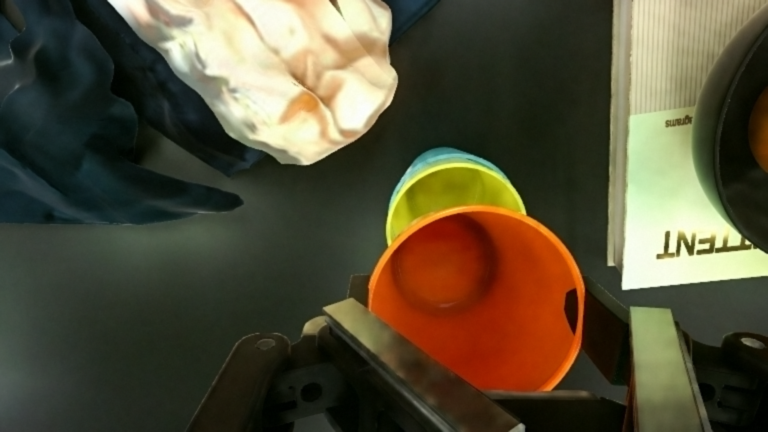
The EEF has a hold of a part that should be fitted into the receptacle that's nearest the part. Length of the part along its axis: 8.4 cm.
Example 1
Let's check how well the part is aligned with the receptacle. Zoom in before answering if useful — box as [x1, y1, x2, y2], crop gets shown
[260, 102, 590, 432]
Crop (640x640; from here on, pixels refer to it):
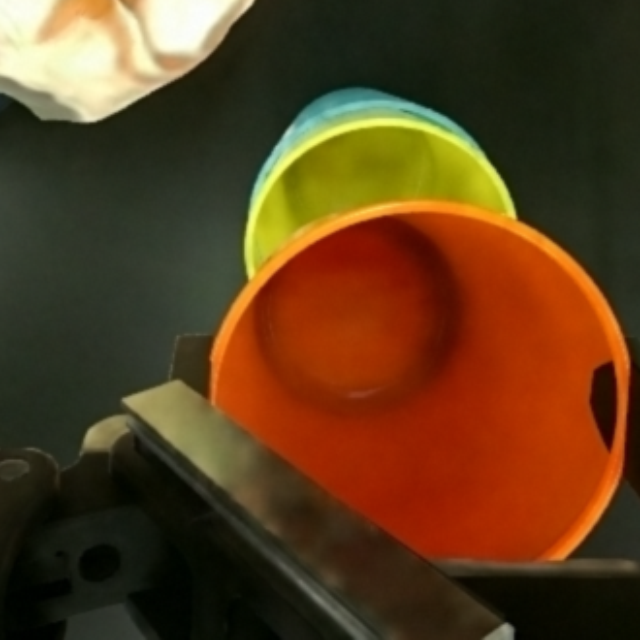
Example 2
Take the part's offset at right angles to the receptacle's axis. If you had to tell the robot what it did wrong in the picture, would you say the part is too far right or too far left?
I'd say it's too far left.
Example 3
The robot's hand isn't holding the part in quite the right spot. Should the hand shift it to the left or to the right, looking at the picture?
It should shift it to the right.
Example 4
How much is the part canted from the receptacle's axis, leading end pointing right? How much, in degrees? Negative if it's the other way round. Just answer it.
-6
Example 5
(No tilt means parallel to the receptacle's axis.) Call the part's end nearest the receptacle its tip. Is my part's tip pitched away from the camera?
Yes.
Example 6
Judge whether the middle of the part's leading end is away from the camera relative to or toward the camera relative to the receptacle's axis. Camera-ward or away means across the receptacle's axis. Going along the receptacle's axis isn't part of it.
Away
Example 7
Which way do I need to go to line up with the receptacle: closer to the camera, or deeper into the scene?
Closer to the camera.
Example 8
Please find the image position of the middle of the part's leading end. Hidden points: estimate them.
(354, 310)
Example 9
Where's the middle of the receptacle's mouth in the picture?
(380, 252)
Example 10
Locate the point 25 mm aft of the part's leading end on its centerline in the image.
(368, 333)
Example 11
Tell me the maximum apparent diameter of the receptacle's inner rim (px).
260 px
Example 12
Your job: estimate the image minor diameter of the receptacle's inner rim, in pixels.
238 px
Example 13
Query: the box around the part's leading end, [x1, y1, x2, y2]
[261, 218, 447, 400]
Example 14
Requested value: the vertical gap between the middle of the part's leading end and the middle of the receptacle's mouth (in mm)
10.6 mm
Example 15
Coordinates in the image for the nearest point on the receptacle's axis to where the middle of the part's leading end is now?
(384, 266)
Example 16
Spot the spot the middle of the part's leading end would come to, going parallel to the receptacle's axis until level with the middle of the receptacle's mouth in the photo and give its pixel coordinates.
(351, 294)
